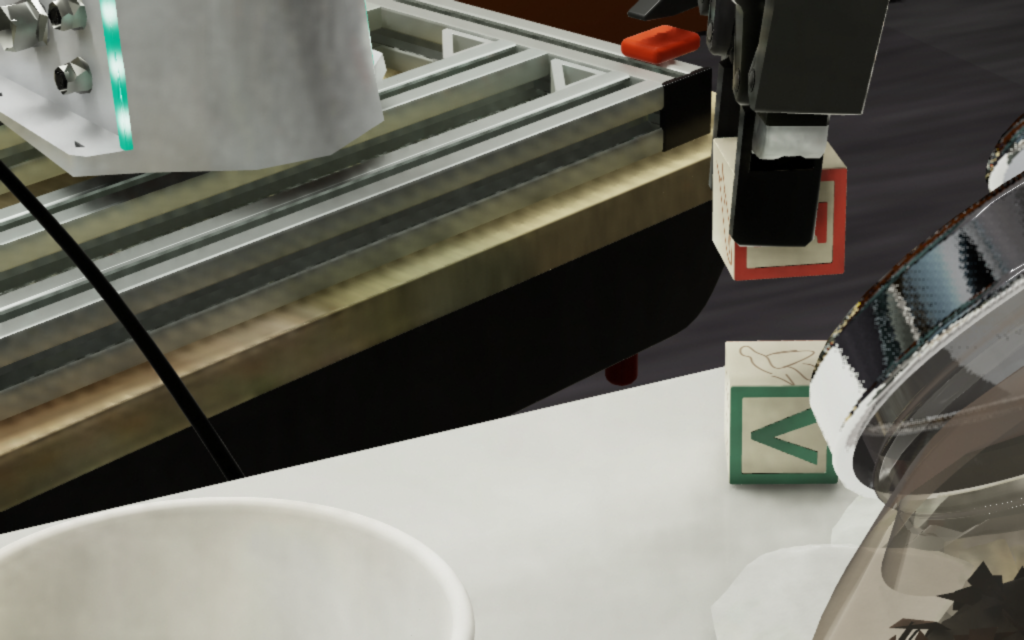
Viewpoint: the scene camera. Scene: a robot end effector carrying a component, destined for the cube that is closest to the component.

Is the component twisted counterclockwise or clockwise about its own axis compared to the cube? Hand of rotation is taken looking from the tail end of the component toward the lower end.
Counterclockwise
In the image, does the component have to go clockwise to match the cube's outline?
Yes.
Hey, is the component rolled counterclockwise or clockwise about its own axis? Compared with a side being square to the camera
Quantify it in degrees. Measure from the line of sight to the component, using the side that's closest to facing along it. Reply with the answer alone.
13° counterclockwise
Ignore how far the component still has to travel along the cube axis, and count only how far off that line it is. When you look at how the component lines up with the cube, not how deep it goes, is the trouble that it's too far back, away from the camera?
No
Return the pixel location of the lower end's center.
(777, 257)
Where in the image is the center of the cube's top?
(781, 362)
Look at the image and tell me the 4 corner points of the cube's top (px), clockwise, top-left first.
(724, 340), (832, 339), (841, 385), (729, 386)
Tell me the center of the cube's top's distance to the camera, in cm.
68.5 cm
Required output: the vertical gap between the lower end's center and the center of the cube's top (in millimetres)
31.4
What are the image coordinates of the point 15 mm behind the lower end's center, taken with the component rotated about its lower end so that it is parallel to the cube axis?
(777, 204)
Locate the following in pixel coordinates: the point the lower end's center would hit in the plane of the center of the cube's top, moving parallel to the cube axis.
(775, 364)
